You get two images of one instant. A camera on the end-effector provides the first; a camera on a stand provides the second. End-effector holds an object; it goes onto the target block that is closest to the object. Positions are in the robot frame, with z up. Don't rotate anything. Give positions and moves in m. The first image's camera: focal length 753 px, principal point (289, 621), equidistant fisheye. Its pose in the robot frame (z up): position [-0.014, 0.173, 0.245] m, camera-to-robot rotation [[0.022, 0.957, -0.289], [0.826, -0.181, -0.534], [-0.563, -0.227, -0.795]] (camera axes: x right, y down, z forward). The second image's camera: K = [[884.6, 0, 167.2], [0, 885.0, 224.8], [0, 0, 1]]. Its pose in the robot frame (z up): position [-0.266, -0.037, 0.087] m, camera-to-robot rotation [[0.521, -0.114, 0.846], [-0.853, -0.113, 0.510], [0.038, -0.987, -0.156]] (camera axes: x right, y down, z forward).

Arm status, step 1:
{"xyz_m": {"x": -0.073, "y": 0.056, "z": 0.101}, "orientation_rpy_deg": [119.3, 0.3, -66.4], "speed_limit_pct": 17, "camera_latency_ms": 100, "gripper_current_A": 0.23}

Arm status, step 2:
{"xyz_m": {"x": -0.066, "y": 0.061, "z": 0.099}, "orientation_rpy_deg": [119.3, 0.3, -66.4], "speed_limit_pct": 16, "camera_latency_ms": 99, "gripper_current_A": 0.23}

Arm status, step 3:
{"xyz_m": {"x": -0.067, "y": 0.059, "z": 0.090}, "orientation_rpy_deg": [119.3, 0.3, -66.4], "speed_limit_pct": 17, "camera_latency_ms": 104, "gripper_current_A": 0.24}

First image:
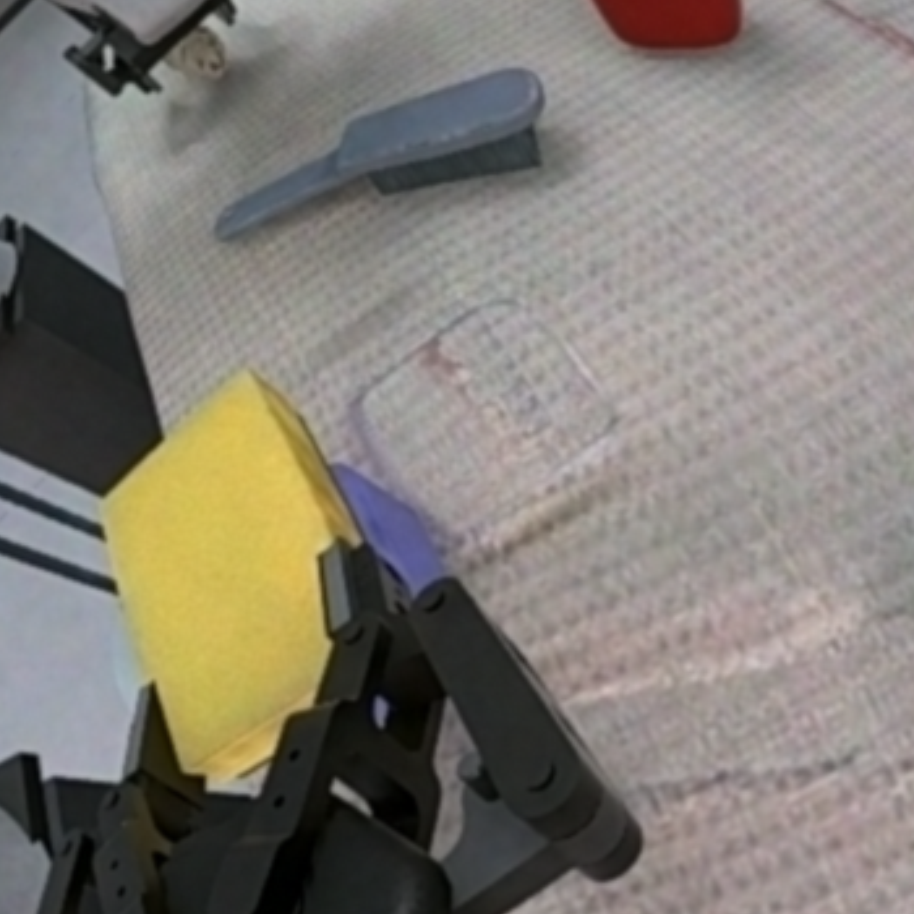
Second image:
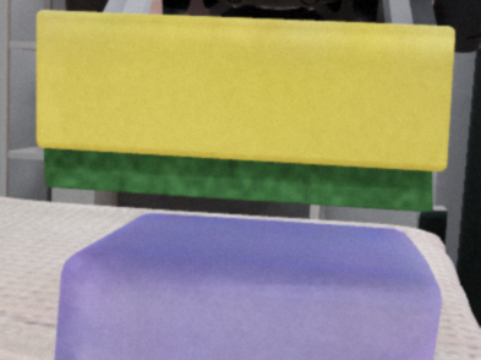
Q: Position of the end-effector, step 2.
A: {"x": -0.066, "y": 0.061, "z": 0.099}

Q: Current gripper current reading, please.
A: 0.24 A
